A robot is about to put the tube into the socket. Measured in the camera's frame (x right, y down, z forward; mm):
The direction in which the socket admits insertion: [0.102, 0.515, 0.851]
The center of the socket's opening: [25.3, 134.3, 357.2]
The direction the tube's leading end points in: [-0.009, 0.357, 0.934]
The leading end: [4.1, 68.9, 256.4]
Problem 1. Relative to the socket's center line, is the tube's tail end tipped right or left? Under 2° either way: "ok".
Right

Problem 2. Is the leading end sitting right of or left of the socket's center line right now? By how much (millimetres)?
Left, 8.8 mm

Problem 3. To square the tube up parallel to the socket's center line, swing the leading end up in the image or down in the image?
Down

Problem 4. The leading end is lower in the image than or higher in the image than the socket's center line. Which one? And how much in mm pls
Higher, 3.8 mm
